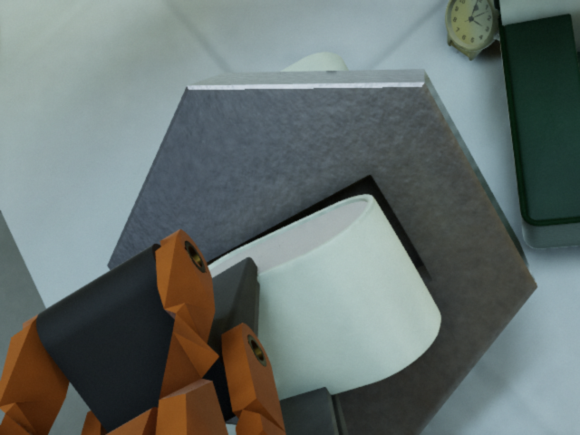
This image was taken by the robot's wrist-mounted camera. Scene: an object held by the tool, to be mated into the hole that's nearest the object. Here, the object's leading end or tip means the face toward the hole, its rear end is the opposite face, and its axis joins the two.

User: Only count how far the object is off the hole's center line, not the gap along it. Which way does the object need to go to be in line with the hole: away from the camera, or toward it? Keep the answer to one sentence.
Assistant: It needs to go away from the camera.

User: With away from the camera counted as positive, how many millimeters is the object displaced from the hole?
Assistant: -5.2 mm

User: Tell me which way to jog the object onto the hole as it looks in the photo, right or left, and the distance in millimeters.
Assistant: Left, 3.4 millimeters

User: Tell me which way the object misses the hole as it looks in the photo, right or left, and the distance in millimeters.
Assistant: Right, 3.4 millimeters

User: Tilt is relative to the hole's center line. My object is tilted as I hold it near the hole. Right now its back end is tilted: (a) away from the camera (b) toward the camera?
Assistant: a

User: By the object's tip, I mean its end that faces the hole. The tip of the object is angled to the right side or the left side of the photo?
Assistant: It is angled to the right side.
